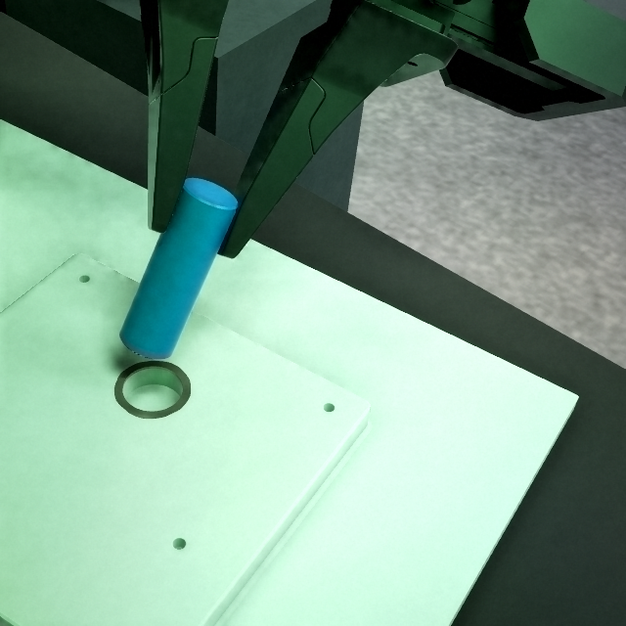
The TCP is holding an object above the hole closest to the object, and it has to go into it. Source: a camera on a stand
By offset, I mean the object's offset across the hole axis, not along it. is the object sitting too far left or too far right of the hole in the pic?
too far left
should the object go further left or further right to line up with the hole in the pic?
further right
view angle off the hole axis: 41°
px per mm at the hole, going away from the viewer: 2.6
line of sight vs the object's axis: 61°
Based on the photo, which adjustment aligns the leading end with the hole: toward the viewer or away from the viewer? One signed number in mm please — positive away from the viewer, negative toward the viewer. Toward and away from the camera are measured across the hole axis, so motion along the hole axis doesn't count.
-6.0
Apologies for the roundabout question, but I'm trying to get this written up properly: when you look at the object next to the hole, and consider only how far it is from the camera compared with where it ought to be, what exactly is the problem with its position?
It's too far from the camera
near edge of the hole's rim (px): [153, 411]
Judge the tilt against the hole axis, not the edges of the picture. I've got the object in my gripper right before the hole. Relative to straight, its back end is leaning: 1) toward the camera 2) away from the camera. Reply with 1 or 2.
2
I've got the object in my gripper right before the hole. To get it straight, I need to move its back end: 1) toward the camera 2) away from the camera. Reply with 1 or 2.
1
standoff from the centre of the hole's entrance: 12.3 mm
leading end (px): [145, 343]
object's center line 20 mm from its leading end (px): [171, 285]
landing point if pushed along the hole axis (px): [146, 373]
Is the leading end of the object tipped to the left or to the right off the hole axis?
left
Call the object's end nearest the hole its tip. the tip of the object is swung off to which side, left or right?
left
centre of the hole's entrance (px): [153, 388]
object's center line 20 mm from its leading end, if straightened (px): [144, 292]
